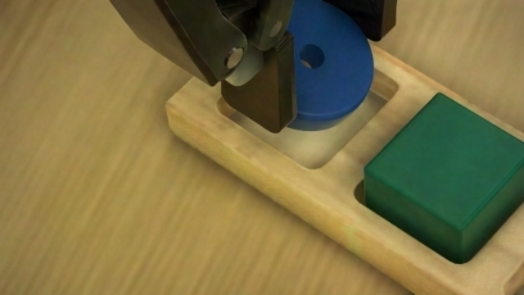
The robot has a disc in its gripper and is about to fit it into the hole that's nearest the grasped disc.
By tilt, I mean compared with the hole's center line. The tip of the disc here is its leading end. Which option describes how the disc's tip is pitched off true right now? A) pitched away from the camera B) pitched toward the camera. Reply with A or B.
A
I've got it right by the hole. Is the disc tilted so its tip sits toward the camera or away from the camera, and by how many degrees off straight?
Tip away from the camera, 15°
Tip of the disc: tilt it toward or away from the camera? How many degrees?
Toward, 15°
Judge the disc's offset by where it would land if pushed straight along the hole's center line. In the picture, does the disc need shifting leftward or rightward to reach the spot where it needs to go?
It needs shifting rightward.
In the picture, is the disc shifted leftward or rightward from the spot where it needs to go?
It's shifted leftward.
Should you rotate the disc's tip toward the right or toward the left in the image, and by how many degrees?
Toward the right, 21°
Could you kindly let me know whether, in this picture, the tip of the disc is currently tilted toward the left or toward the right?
The tip is tilted toward the left.
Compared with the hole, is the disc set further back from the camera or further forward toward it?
Further forward
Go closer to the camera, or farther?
Farther.
